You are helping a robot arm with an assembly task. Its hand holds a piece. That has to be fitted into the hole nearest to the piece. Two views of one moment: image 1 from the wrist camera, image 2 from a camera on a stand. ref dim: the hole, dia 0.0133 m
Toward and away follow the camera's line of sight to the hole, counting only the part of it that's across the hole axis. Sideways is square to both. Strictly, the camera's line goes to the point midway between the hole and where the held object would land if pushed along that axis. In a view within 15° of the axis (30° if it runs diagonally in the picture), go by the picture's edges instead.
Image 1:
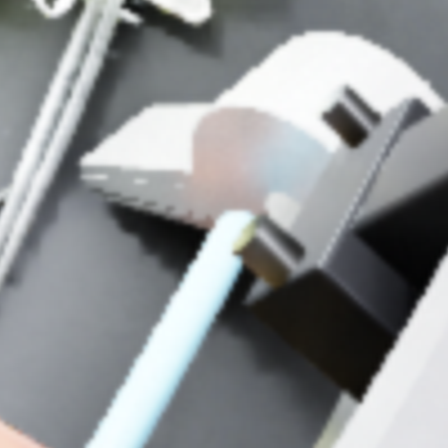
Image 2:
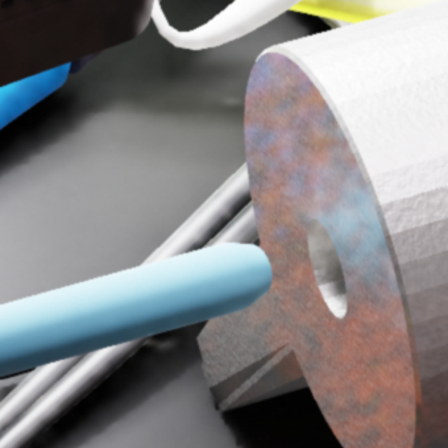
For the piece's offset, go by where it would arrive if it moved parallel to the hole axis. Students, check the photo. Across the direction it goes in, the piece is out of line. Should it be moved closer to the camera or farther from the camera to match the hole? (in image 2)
Closer

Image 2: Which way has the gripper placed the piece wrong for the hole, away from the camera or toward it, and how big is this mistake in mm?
Away from the camera, 7.4 mm.

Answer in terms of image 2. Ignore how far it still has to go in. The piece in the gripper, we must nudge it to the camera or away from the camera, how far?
To the camera, 7.4 mm.

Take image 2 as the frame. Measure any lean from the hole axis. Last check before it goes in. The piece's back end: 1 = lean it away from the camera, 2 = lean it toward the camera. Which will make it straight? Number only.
1

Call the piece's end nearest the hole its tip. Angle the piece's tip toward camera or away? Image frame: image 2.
toward

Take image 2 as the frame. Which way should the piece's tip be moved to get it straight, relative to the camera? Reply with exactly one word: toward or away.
toward

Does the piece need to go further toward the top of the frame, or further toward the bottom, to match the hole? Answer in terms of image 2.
Further toward the bottom

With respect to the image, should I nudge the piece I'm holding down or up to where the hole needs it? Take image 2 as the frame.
down
